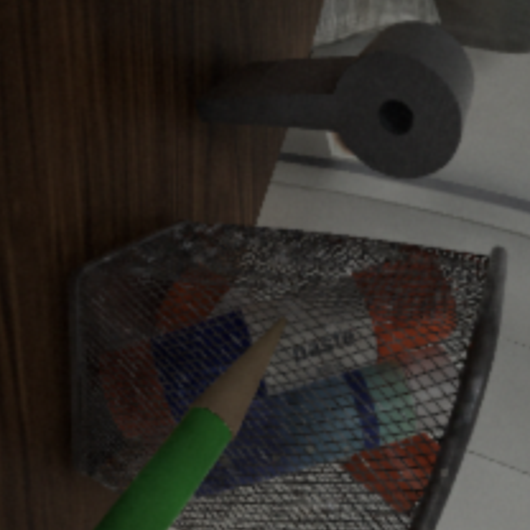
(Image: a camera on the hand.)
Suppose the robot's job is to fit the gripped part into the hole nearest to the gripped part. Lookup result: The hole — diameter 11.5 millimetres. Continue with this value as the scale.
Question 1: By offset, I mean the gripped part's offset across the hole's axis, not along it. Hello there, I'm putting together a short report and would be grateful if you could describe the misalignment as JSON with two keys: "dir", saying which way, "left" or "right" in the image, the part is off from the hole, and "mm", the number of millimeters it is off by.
{"dir": "right", "mm": 2}

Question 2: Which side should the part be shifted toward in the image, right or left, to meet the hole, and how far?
Left, 2 mm

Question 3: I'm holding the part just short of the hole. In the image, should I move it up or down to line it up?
down

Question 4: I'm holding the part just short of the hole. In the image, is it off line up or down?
up

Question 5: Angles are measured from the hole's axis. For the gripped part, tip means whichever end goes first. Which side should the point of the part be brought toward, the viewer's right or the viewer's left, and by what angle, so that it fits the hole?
The viewer's left, 3°

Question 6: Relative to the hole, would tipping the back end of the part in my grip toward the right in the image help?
Yes

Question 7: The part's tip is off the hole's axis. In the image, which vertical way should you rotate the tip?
Down

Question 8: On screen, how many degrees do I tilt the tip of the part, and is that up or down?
12°, down

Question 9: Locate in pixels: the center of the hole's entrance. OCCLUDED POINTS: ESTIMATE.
[395, 117]

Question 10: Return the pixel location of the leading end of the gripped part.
[284, 319]

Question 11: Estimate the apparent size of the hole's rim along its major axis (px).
38 px

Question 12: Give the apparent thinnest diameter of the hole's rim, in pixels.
32 px

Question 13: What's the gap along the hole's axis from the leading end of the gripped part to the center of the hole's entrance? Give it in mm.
114 mm

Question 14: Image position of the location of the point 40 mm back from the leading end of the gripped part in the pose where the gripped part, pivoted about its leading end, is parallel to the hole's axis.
[178, 480]

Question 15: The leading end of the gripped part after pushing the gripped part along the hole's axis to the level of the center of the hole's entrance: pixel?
[403, 115]
